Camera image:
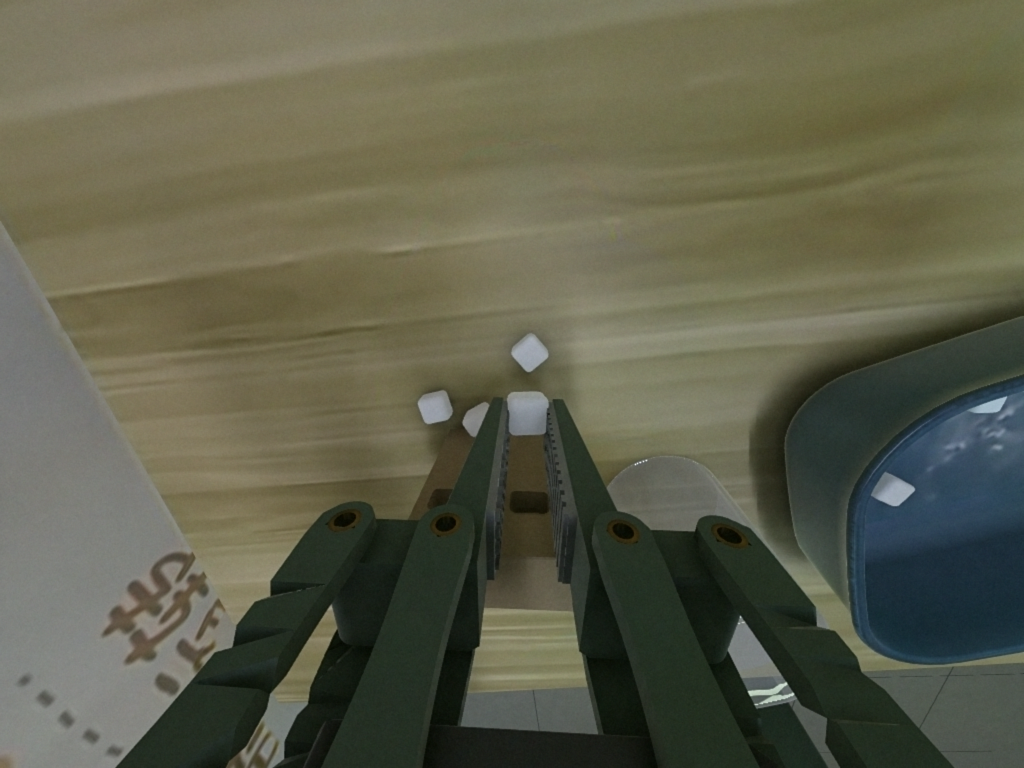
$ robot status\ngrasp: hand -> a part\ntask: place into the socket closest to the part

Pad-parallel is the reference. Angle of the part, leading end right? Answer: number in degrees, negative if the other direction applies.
0
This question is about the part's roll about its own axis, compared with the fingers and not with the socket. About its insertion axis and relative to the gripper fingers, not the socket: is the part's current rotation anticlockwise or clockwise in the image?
anticlockwise
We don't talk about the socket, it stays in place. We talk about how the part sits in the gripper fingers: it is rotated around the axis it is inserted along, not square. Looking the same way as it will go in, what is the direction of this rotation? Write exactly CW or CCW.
CCW
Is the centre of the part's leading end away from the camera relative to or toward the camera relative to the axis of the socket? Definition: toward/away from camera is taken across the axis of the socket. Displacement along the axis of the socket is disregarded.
Away
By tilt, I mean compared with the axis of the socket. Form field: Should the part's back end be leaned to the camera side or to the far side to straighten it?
The back end should be leaned 4° to the camera side.
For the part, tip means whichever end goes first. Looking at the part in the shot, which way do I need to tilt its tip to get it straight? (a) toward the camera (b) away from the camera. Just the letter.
b
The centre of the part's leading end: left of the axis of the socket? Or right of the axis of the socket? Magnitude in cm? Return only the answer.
Left, 0.21 cm
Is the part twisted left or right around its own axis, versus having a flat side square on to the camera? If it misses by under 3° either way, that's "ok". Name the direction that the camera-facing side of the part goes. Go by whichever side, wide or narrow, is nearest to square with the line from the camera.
Right
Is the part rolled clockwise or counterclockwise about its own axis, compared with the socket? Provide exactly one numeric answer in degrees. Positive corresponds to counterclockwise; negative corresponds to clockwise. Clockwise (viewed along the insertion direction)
+10
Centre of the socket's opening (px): [529, 501]
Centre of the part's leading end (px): [526, 430]
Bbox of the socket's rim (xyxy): [508, 490, 550, 513]
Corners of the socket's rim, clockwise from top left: [510, 490], [547, 491], [550, 513], [508, 512]
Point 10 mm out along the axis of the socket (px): [529, 482]
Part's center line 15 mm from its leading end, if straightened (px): [527, 398]
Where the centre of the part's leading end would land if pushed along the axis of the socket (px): [524, 491]
